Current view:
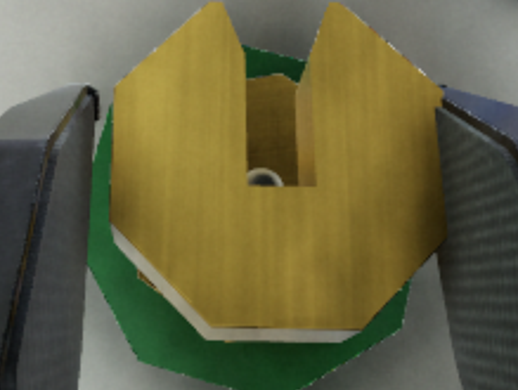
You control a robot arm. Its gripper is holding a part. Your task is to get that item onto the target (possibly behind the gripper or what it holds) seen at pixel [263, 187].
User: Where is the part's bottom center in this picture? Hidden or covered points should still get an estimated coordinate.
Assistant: (268, 184)
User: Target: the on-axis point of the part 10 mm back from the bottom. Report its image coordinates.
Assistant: (277, 160)
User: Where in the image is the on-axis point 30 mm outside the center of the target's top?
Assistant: (284, 146)
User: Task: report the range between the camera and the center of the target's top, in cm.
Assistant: 11.4 cm
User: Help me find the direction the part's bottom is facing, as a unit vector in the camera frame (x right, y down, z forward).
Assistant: [0.02, 0.38, 0.92]
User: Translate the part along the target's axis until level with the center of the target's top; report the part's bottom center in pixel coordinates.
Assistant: (266, 187)
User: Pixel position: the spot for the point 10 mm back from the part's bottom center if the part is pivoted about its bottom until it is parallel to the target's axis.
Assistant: (274, 172)
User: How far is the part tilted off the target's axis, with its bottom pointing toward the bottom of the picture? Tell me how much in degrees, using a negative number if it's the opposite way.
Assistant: 7
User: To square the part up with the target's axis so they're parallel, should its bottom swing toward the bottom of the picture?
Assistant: no
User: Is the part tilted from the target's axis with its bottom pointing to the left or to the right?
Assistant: left
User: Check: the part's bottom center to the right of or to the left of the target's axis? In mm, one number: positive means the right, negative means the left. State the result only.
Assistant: 0
